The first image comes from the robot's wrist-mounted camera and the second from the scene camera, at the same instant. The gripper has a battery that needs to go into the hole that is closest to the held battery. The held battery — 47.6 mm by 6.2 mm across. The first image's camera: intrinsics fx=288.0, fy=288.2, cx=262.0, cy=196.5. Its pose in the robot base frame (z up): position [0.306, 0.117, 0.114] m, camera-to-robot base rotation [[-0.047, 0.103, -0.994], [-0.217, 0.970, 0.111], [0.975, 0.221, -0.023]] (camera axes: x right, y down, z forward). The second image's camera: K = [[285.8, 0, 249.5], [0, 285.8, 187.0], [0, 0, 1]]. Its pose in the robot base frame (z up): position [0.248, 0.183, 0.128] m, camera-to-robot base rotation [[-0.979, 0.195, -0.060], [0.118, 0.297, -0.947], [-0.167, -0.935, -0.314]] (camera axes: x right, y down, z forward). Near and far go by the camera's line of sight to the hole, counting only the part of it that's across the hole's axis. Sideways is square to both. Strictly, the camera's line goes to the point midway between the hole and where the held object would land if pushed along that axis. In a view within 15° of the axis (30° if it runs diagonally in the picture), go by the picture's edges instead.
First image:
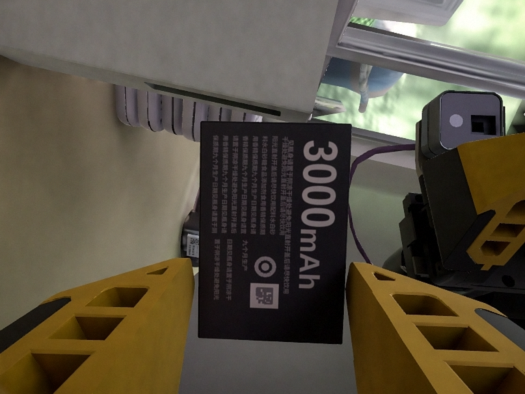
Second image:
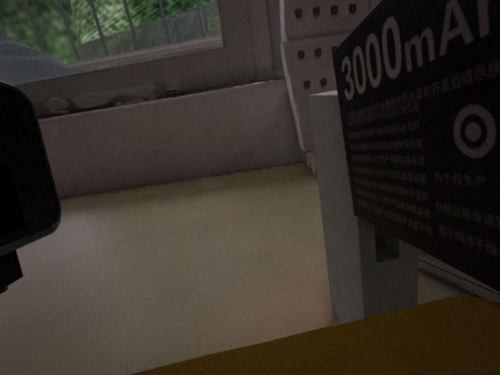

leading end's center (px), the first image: (275, 123)
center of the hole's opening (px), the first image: (213, 99)
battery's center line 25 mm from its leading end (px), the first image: (273, 200)
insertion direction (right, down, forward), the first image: [0.22, -0.97, -0.08]
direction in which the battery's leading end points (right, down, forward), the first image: [0.03, -1.00, -0.06]
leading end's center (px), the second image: (353, 134)
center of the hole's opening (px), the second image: (385, 197)
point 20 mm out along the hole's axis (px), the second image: (425, 222)
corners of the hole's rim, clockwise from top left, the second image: (370, 125), (397, 120), (399, 258), (376, 263)
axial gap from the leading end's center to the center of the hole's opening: 0.0058 m
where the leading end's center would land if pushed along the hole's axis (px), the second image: (345, 132)
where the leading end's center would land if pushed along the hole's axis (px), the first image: (279, 105)
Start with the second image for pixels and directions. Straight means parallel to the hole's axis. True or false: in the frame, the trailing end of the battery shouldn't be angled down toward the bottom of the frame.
False
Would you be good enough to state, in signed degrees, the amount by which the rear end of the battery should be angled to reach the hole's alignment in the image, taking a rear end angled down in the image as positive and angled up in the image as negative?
+9°
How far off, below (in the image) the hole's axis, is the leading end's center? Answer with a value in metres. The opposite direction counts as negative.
-0.0126
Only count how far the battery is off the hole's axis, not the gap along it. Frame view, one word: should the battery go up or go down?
down
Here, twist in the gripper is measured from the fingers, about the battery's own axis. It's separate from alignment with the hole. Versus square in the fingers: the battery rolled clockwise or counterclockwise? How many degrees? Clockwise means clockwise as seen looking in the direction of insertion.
0 degrees
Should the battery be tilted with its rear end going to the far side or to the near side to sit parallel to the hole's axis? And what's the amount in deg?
7 degrees to the far side
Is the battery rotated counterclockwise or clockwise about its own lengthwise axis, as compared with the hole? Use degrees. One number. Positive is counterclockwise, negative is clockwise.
-1
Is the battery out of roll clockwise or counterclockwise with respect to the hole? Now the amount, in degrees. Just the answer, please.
1 degree clockwise
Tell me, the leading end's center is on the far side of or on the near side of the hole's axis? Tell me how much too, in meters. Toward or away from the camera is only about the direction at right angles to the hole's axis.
0.0244 m to the near side
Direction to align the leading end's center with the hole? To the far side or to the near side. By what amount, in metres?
0.0244 m to the far side
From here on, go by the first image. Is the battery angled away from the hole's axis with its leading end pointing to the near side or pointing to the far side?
far side
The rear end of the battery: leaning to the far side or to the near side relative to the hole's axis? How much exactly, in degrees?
2 degrees to the near side
